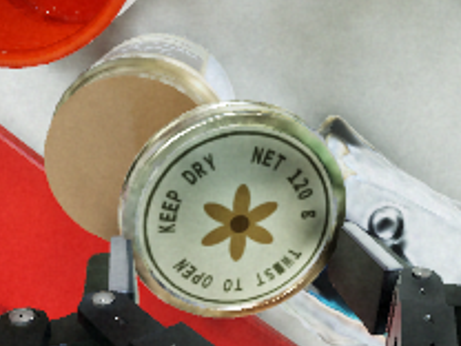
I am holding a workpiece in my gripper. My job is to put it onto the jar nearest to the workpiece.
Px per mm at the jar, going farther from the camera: 2.5
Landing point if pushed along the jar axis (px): (234, 184)
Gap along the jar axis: 21.5 mm
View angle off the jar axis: 25 degrees
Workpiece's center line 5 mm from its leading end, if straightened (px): (234, 220)

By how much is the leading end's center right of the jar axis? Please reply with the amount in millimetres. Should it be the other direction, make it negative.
37.3

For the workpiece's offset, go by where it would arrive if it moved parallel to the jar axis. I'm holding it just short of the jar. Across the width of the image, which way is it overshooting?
To the right.
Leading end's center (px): (234, 212)
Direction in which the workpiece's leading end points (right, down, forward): [-0.07, -0.38, 0.92]
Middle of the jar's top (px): (131, 166)

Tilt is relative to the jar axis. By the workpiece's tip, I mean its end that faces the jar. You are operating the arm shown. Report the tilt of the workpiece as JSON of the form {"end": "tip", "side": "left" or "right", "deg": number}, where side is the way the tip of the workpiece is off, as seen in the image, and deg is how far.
{"end": "tip", "side": "left", "deg": 11}
